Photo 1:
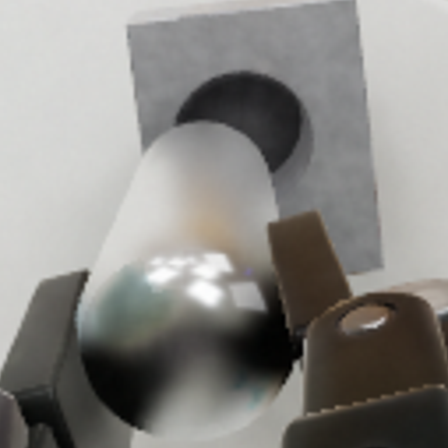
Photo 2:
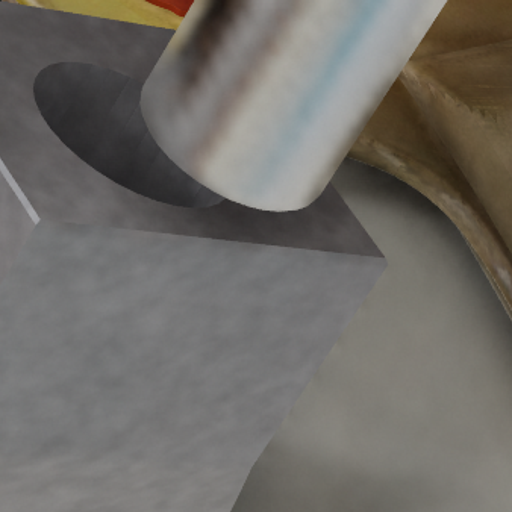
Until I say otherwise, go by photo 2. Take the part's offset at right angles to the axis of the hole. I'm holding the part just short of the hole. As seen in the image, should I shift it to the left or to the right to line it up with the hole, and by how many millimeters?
To the left, 10.9 mm

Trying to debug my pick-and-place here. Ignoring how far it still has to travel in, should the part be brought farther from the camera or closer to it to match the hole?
Farther

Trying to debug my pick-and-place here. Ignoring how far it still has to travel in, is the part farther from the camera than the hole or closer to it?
Closer

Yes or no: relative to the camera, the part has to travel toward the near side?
No

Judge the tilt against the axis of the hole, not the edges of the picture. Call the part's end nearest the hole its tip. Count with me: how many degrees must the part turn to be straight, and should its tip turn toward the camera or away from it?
2.0 degrees, toward the camera.

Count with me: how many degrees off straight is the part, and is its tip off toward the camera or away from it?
2.0 degrees, away from the camera.

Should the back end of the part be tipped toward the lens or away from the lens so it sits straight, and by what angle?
Away from the lens, 2.0°
